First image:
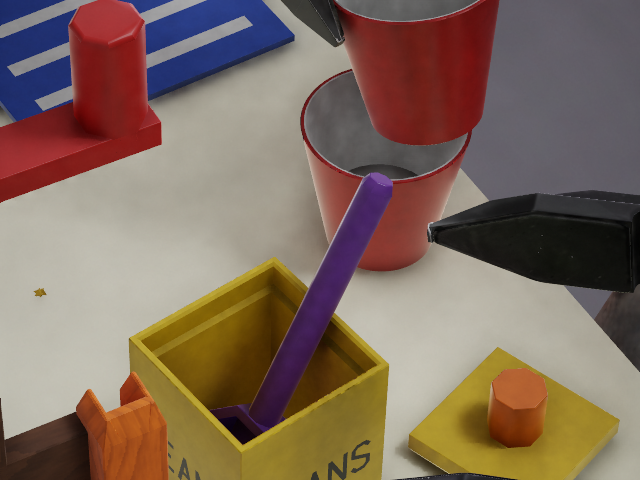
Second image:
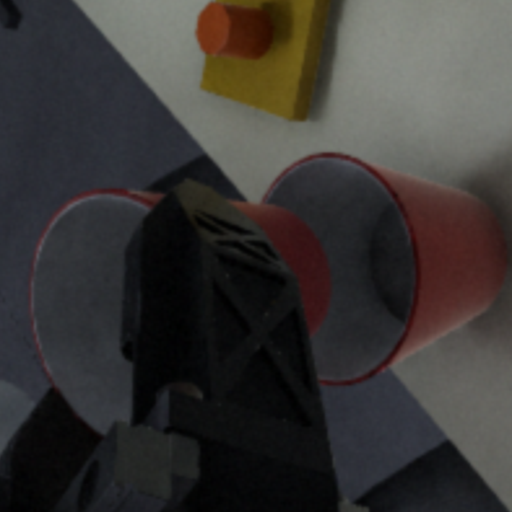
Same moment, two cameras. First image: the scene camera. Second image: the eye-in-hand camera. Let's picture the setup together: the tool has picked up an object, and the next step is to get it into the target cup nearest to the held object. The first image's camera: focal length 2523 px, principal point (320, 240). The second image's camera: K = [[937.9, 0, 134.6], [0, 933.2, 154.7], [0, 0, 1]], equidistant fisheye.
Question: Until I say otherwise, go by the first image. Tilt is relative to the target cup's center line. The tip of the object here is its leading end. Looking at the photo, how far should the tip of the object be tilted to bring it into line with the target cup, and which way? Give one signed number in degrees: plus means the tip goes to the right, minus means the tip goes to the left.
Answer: -8°
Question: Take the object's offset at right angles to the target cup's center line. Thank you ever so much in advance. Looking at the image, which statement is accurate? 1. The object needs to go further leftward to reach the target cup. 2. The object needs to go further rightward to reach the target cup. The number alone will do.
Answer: 1
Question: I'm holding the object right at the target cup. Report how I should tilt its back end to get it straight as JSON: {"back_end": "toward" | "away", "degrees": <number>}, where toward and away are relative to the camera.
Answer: {"back_end": "toward", "degrees": 9}
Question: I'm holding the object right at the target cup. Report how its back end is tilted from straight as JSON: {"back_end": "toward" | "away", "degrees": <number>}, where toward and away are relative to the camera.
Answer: {"back_end": "away", "degrees": 9}
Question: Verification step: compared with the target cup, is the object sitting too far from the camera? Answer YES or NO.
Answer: NO
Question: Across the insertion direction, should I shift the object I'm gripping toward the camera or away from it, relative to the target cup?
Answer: I should shift it away from the camera.
